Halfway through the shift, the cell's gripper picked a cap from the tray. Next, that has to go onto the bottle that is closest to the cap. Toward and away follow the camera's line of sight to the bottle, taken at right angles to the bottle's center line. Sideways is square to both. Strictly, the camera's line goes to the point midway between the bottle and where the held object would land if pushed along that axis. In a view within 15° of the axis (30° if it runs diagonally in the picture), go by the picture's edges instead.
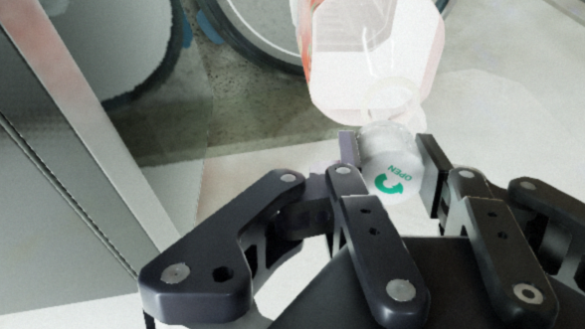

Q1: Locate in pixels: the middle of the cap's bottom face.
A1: [381, 148]

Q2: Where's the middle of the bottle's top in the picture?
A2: [402, 129]

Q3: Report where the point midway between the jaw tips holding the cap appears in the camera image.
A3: [382, 151]

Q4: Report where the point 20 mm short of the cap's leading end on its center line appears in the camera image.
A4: [387, 174]

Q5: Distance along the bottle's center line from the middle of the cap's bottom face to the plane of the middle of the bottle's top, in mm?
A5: 9.6 mm

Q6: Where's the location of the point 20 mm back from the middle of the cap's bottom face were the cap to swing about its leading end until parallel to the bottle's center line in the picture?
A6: [392, 180]

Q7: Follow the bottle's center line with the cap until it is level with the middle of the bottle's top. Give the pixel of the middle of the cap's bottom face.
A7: [376, 135]

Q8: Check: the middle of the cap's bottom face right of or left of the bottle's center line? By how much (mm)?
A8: Left, 12.8 mm

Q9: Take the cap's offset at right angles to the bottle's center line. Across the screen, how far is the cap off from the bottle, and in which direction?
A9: 12.8 mm to the left

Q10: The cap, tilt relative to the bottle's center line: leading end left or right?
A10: Right

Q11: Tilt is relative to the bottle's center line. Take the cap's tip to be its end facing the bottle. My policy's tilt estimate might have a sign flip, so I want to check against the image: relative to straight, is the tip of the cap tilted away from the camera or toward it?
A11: The tip is tilted away from the camera.
